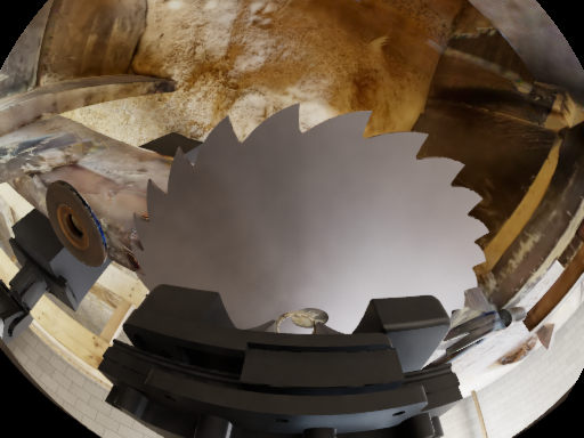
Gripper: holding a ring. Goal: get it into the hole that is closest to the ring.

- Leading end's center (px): (296, 327)
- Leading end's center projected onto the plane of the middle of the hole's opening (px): (296, 310)
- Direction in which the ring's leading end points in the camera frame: [0.05, -0.20, 0.98]
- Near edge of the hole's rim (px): (310, 307)

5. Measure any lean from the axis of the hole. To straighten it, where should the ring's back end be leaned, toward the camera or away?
It should be leaned away from the camera.

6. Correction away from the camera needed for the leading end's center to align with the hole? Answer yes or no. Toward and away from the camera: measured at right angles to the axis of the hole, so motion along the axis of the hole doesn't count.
Yes
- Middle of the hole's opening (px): (309, 318)

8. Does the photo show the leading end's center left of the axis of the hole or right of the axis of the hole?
Left

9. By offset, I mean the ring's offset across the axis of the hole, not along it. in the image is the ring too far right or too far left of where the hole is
too far left
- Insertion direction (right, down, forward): [0.05, -0.52, 0.85]
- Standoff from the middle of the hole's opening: 16 mm

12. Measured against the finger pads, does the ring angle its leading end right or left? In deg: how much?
Hard to tell from this view: somewhere between 44° left and 13° right. A closer look or another angle would help.
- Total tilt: 19°
